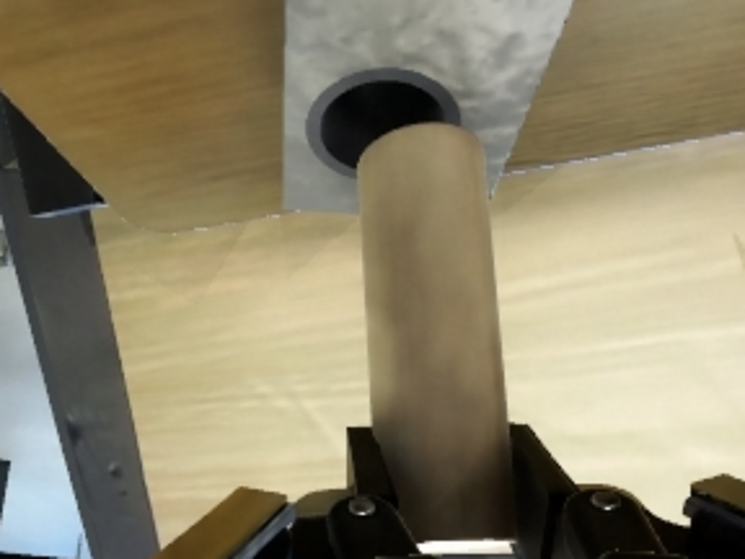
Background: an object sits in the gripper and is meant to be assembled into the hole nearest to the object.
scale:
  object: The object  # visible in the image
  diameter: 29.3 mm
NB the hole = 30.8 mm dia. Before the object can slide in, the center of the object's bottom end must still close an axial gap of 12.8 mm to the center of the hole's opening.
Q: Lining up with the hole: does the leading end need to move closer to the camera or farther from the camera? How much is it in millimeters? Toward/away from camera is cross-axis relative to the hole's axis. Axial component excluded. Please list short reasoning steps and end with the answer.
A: Leading end at (419, 161), hole at (382, 130)
Gap along the axis ≈ 12.8 mm
Pushed straight in, it lands at (419, 116)
Its miss has a component of 11.7 px closer to the camera
Scale that way ≈ 3.05 px/mm
Offset = 11.7 / 3.05 = 3.8 mm
So: farther, 3.8 mm
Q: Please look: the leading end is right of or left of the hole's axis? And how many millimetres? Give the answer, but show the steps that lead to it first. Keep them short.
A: Leading end at (419, 161), hole at (382, 130)
Gap along the axis ≈ 12.8 mm
Pushed straight in, it lands at (419, 116)
Its miss has a component of 37.2 px right
Scale that way ≈ 4.16 px/mm
Offset = 37.2 / 4.16 = 8.9 mm
So: right, 8.9 mm
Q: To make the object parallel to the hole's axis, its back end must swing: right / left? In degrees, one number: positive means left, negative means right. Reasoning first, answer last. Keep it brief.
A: Leading end at (419, 161)
50 mm back along its center line: (434, 365)
If it were straight, that would be at (421, 356)
The difference has a component of 14.2 px right
At about 4.65 px/mm, that's 14.2 / 4.65 = 3.1 mm
Its back end leans asin(3.1 / 50) = 4° that way, so its leading end points left
So: 4
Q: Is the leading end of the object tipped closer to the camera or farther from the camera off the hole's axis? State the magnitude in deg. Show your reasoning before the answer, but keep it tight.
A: Leading end at (419, 161)
50 mm back along its center line: (434, 365)
If it were straight, that would be at (421, 356)
The difference has a component of 11.8 px farther from the camera
At about 1.98 px/mm, that's 11.8 / 1.98 = 6.0 mm
Its back end leans asin(6.0 / 50) = 7° that way, so its leading end points closer to the camera
So: closer, 7 deg
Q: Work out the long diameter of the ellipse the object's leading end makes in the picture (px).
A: 128 px
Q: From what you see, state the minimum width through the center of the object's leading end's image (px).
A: 72 px
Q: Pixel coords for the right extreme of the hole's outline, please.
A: (446, 126)
